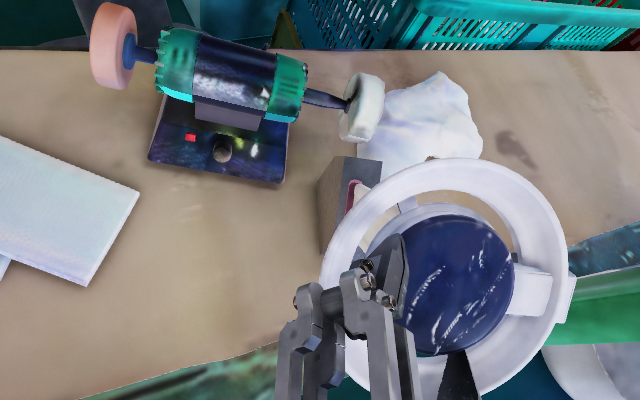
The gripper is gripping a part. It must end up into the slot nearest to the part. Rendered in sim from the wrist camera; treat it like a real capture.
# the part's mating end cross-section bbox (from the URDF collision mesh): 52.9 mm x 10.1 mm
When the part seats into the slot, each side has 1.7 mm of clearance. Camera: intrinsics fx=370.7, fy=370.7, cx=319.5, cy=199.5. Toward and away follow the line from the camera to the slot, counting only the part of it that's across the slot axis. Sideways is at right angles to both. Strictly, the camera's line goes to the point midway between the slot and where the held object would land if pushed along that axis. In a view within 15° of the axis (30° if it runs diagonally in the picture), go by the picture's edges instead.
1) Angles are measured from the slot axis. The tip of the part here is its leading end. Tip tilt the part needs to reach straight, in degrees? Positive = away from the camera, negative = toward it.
-4.5°
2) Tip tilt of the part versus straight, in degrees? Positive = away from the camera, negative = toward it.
+4.5°
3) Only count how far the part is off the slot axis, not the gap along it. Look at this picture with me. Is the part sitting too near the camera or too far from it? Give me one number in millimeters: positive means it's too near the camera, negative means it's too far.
-2.3 mm
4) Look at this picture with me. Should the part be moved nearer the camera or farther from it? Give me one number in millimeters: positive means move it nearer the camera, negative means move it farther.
+2.3 mm
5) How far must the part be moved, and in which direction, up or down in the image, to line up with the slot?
1.8 mm down
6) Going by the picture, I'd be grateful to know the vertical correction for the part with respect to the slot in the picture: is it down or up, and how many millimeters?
Down, 1.8 mm
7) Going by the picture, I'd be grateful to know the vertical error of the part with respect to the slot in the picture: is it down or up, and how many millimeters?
Up, 1.8 mm
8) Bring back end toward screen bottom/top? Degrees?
Toward screen top, 5.6°
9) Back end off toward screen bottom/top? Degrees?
Toward screen bottom, 5.6°
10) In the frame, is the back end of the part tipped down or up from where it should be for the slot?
down
